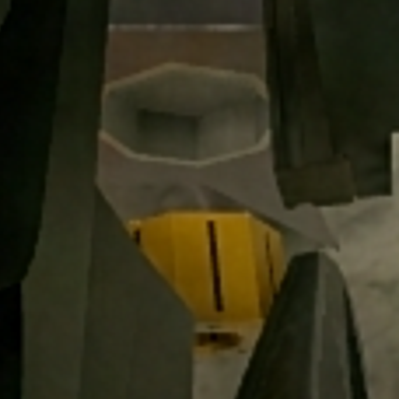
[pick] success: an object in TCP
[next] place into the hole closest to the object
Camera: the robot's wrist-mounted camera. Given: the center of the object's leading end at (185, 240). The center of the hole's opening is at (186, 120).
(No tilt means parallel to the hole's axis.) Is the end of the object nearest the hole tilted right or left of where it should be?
left
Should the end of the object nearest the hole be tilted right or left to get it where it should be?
right
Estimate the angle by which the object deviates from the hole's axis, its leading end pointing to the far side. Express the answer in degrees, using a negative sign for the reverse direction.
-2.1
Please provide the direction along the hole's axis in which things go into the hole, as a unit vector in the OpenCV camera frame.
[0.01, -0.87, 0.49]
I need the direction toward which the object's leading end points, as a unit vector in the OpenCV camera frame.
[-0.07, -0.89, 0.45]
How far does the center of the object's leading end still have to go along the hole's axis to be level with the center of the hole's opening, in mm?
24 mm
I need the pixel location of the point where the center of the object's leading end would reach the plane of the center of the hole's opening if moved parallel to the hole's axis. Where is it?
(185, 120)
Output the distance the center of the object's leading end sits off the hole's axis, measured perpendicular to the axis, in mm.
0
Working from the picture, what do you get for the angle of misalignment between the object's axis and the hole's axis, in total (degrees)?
5.1
